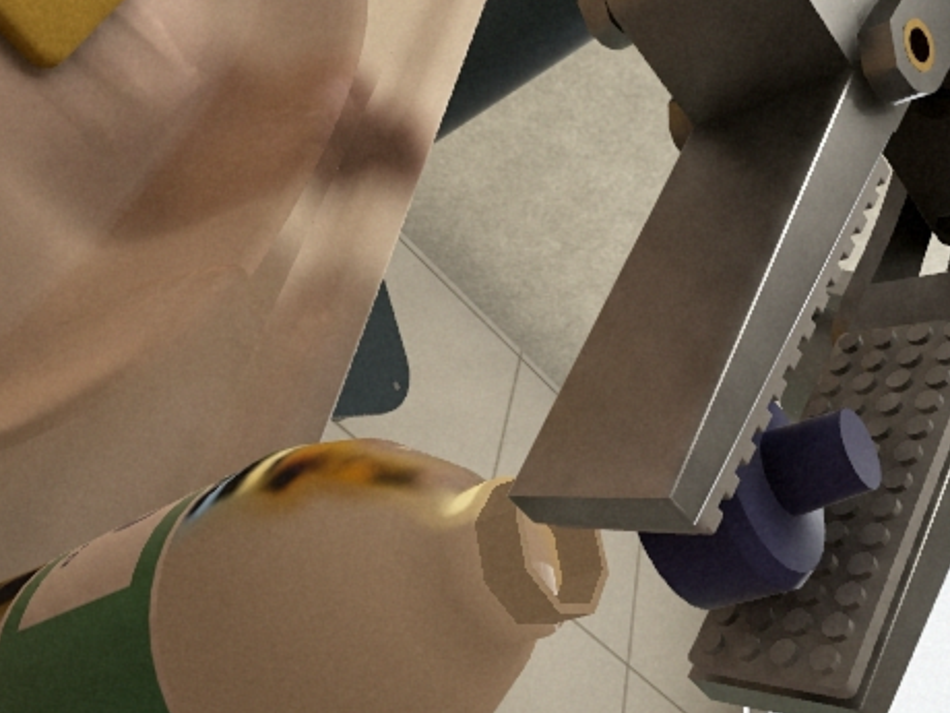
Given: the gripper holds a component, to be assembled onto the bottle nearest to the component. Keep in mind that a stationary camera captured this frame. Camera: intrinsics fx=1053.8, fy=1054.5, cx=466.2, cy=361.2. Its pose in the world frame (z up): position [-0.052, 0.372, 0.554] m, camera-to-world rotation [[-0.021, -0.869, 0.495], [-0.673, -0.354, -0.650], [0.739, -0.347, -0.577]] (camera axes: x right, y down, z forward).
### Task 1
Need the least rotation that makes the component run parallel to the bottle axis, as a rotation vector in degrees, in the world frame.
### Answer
[1, 0, 0]

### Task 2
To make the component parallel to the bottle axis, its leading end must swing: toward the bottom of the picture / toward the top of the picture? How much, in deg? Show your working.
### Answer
Leading end at [684, 504]
20 mm back along its center line: [843, 453]
If it were straight, that would be at [844, 454]
The difference has a component of 0.6 px toward the top of the picture
At about 9.51 px/mm, that's 0.6 / 9.51 = 0.1 mm
Its rear end leans asin(0.1 / 20) = 0° that way
Answer: 0°

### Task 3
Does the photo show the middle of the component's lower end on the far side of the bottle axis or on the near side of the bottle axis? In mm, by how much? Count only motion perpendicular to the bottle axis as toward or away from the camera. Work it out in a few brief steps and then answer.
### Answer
Leading end at [684, 504], bottle at [563, 541]
Gap along the axis ≈ 19.5 mm
Pushed straight on, it lands at [554, 544]
Its miss has a component of 10.0 px to the near side
Scale that way ≈ 4.33 px/mm
Offset = 10.0 / 4.33 = 2.3 mm
Answer: near side, 2.3 mm

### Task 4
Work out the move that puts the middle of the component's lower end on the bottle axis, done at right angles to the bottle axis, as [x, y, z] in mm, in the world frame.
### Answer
[0.9, -2.1, 0.0]

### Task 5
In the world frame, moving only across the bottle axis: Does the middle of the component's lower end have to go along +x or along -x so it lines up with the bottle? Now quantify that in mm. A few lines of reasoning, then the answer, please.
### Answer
Move toward the bottom of the picture ≈ 0.0 mm, along [-0.91, -0.41, 0.00]
Move to the far side ≈ 2.3 mm, along [0.41, -0.91, 0.00]
x: 0.0 × -0.91 + 2.3 × 0.41 = 0.9 mm
Answer: +x, 0.9 mm

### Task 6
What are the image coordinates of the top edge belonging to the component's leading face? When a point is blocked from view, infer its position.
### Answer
[649, 404]

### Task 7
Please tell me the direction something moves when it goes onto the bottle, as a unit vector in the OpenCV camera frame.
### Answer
[-0.74, 0.35, 0.58]
